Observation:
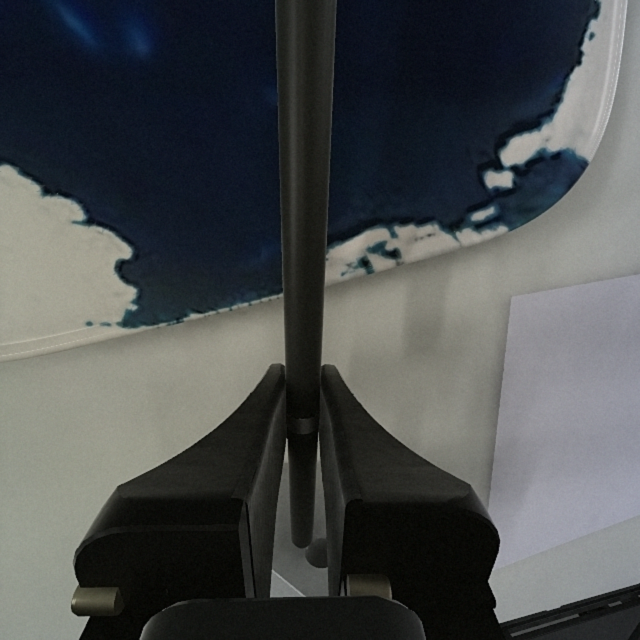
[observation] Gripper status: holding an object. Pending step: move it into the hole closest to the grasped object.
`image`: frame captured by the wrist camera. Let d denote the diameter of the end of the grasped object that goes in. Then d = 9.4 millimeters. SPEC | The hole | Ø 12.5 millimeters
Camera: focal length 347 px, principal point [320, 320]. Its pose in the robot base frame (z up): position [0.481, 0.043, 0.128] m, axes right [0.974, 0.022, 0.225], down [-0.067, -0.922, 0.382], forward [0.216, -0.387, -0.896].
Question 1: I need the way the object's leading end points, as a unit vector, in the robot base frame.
[0.00, -1.00, 0.00]

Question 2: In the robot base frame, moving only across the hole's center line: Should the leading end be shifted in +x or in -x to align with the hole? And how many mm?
+x, 6.7 mm

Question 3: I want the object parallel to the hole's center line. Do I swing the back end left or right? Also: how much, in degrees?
0°

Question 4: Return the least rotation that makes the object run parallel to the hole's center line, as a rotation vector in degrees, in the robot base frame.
[0, 0, 0]

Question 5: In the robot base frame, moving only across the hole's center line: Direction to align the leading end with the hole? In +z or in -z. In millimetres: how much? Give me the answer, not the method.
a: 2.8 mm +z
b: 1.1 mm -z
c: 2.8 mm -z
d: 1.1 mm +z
a

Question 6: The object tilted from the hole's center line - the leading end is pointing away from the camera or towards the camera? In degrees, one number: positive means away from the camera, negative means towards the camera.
0

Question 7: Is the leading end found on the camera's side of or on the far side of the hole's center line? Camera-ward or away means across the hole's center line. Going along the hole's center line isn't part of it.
Far side
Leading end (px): [302, 543]
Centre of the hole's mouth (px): [321, 550]
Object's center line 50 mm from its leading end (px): [302, 437]
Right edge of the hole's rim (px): [338, 550]
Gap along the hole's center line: 1.9 mm
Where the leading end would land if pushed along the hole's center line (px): [301, 547]
